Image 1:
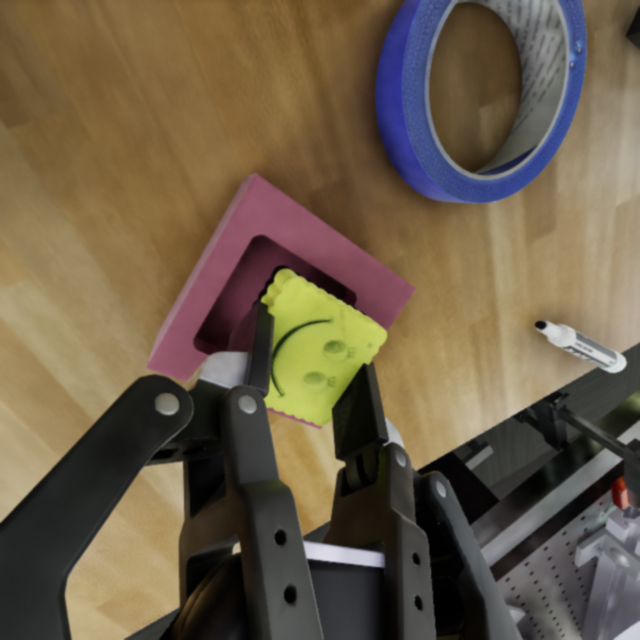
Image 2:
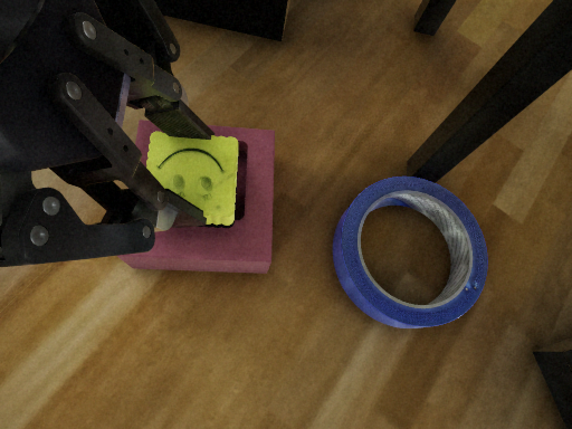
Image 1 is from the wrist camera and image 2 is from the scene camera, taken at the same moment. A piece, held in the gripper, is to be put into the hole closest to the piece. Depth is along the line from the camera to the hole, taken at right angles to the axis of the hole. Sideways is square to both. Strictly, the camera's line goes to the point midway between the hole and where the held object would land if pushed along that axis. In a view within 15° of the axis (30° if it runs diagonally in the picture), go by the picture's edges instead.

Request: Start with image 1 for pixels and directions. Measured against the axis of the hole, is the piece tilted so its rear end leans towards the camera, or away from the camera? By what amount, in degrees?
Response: 1 degree away

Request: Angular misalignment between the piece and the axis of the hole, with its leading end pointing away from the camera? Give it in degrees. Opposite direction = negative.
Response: -1
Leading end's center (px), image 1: [296, 338]
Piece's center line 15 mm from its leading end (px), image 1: [305, 353]
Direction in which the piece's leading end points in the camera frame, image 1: [-0.32, -0.36, 0.88]
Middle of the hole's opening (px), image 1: [279, 319]
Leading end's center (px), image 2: [195, 187]
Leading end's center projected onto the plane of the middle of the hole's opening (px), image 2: [195, 190]

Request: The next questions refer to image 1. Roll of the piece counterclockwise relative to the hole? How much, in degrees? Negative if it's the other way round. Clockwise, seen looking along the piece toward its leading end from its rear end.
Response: 0
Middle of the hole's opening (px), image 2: [201, 176]

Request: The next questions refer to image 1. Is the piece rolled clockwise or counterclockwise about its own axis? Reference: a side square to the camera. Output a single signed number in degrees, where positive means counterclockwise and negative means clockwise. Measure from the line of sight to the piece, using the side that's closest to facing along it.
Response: +29
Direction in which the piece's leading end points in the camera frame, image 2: [-0.12, 0.32, 0.94]
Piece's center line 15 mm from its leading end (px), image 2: [192, 177]
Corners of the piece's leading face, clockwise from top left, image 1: [278, 260], [368, 315], [311, 400], [216, 363]
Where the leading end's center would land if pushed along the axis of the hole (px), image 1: [294, 334]
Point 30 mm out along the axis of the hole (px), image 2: [197, 154]

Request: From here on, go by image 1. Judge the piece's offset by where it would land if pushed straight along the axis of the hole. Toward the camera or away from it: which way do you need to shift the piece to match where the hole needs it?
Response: Toward

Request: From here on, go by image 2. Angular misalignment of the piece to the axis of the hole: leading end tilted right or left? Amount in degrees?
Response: 0 degrees

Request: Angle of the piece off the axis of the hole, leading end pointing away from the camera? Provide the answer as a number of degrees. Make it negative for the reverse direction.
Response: 0
